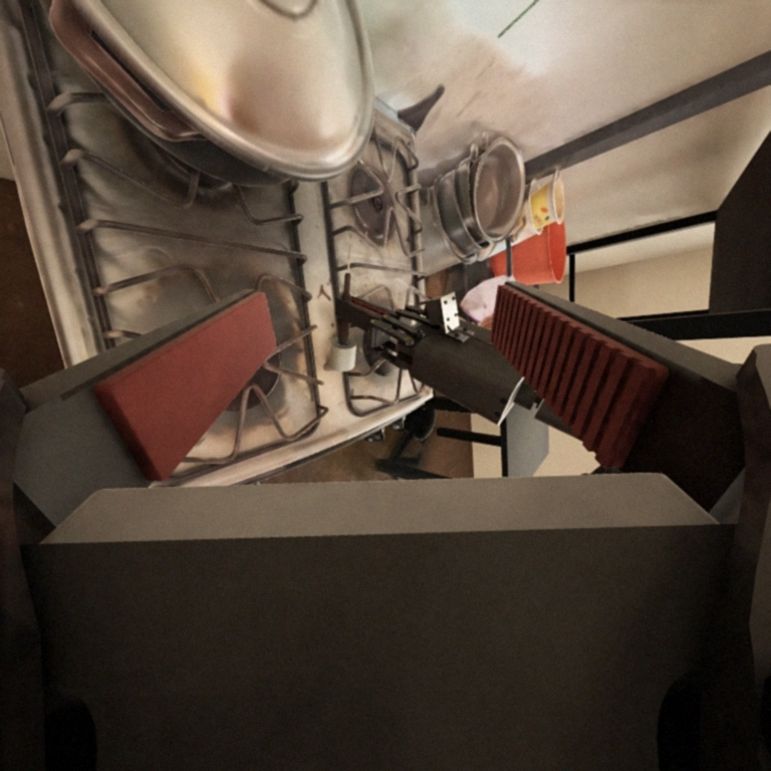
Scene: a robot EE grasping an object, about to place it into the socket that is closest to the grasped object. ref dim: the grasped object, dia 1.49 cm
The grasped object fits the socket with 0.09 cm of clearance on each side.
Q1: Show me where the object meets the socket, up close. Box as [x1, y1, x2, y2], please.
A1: [270, 280, 380, 390]
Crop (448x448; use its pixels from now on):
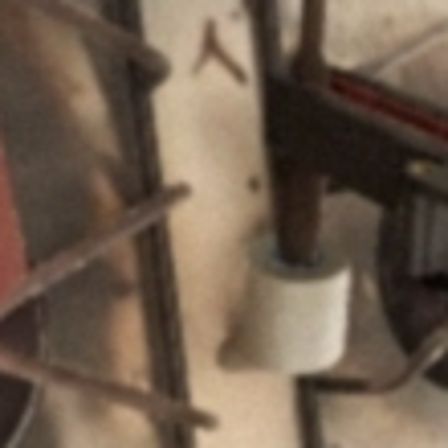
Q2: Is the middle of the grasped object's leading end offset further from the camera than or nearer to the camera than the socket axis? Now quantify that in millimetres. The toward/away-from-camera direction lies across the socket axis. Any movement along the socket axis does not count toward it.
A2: Can't tell exactly from this view: somewhere between 4.0 mm nearer and 8.0 mm further. A closer look or another angle would help.
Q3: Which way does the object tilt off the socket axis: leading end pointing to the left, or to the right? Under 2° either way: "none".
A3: none
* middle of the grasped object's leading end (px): [297, 258]
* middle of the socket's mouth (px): [297, 255]
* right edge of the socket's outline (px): [322, 257]
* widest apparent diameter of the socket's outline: 50 px
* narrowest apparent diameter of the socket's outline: 25 px
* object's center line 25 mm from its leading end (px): [301, 191]
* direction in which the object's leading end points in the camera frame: [-0.15, 0.78, 0.61]
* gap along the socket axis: 0.3 mm
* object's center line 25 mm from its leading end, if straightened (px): [300, 191]
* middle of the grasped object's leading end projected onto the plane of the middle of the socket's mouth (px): [297, 259]
